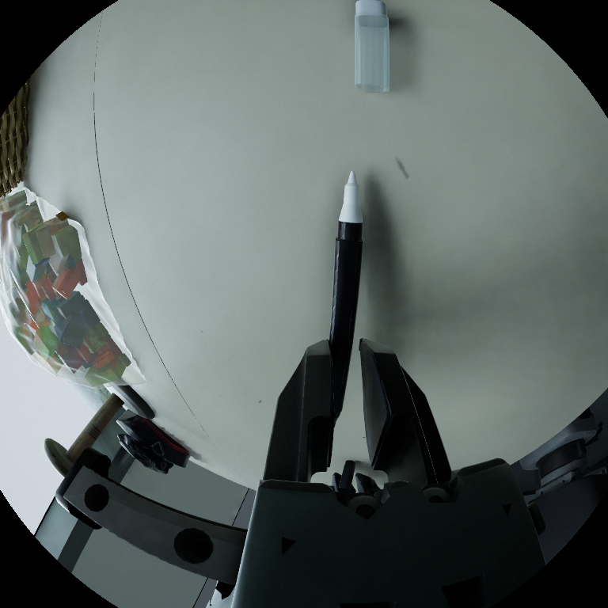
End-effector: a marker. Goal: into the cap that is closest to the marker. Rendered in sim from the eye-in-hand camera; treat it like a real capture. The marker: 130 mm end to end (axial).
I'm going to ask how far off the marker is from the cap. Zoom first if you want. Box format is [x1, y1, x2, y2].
[210, 40, 460, 290]
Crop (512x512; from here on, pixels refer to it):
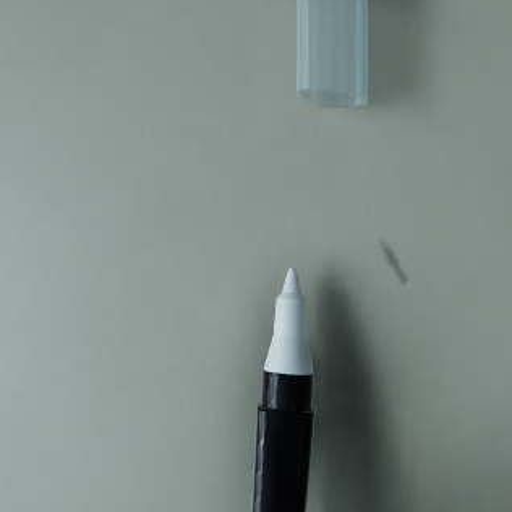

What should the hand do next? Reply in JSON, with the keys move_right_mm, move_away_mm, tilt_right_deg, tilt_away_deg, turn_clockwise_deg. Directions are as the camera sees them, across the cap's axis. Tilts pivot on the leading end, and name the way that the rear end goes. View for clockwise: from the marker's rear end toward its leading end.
{"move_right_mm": 5.1, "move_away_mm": -0.6, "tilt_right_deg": -2, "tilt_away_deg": 11, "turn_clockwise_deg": 0}

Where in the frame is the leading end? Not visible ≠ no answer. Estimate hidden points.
(292, 266)

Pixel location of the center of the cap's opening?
(332, 98)

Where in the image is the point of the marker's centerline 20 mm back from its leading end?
(287, 386)

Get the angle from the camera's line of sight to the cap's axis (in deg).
76

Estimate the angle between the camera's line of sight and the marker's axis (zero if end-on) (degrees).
85

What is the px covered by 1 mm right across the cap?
6.7

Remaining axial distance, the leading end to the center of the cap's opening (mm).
28.7 mm

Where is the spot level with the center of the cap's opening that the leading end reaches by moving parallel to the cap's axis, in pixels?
(298, 96)

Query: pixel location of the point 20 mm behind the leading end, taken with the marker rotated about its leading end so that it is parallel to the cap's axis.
(284, 381)
